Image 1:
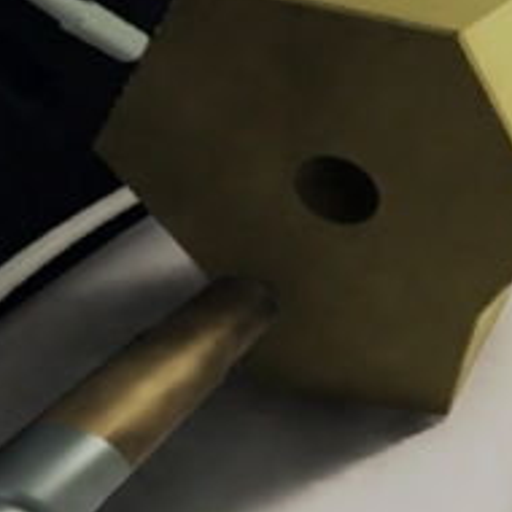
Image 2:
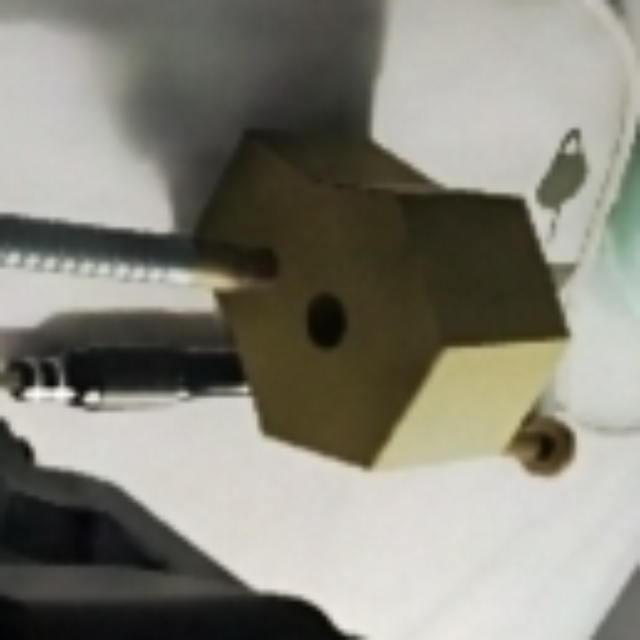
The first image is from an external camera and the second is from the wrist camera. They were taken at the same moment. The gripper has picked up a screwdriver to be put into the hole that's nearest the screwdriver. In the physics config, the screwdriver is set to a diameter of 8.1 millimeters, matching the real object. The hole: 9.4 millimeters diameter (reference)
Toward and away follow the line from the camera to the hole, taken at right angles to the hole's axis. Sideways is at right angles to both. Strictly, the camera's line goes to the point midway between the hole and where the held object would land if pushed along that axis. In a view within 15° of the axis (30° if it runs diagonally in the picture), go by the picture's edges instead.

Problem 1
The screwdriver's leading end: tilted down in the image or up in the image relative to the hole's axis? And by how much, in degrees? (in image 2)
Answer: Down, 4°

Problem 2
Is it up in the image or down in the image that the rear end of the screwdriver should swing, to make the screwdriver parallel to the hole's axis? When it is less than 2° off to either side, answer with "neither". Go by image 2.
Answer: Down

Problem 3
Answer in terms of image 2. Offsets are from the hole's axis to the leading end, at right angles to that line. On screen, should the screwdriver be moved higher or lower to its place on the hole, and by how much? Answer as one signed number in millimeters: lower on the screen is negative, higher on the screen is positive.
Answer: -9 mm

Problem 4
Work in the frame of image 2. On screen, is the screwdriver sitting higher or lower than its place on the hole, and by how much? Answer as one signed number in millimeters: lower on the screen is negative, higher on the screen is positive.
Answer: +9 mm

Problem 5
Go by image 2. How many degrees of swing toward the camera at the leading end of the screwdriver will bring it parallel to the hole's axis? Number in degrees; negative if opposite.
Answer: -1

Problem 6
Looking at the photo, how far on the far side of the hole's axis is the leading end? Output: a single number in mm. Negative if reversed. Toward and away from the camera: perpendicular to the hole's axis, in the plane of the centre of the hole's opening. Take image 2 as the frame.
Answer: +4
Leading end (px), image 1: (253, 291)
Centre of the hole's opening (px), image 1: (337, 191)
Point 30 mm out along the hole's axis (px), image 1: (59, 428)
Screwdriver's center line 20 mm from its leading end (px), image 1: (46, 481)
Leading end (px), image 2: (269, 268)
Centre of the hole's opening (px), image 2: (325, 321)
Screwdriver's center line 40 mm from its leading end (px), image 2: (60, 247)
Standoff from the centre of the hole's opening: 8 mm
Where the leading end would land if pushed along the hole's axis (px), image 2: (307, 269)
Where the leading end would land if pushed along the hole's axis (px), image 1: (305, 244)
